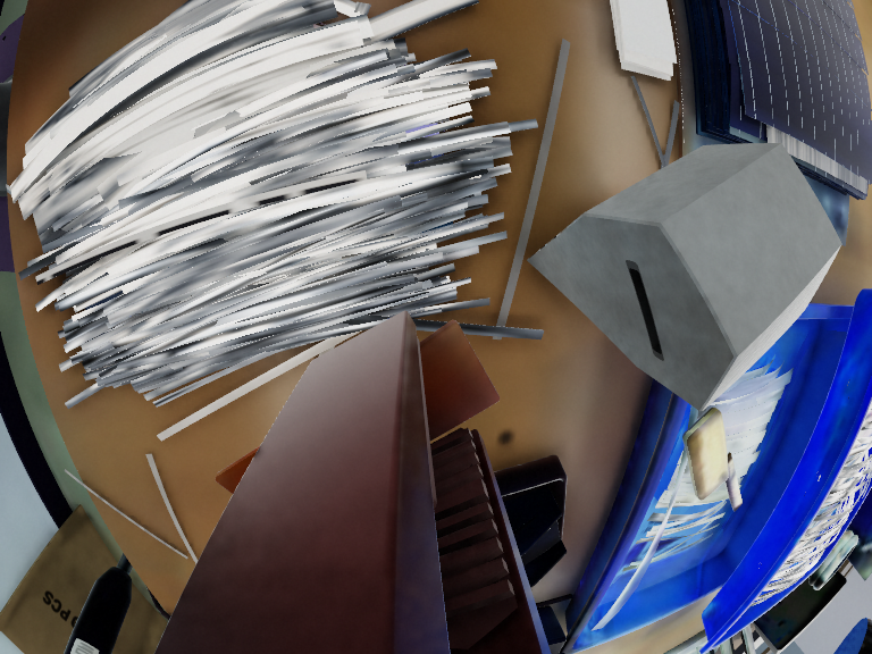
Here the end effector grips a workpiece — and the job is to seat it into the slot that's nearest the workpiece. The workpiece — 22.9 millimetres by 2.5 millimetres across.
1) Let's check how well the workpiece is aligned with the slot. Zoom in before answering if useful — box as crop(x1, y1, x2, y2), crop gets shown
crop(360, 70, 780, 490)
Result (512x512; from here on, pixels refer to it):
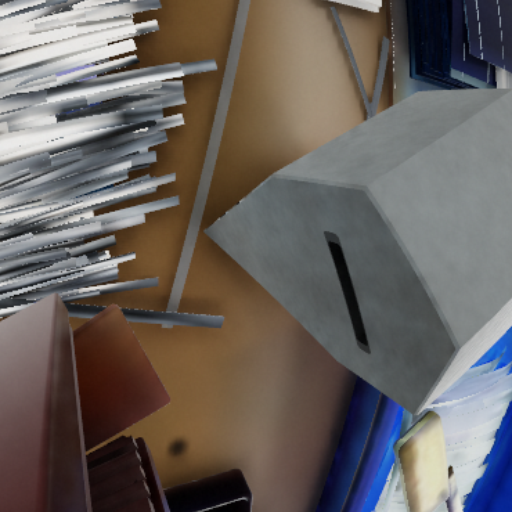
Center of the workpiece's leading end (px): x=146, y=355
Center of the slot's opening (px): x=349, y=295
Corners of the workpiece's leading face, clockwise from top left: x=114, y=300, x=119, y=307, x=174, y=402, x=168, y=394
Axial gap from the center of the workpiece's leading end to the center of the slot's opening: 40.8 mm
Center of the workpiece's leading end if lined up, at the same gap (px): x=177, y=409
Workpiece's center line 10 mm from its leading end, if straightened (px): x=95, y=385
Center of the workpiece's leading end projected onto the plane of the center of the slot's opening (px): x=335, y=235

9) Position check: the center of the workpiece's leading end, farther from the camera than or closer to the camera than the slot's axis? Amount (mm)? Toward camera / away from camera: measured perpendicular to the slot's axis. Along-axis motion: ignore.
8.7 mm closer

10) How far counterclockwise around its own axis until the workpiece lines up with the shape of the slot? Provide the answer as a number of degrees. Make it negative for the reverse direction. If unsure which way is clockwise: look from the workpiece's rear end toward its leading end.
9

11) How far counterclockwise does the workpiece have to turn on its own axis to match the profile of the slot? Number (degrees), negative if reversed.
9
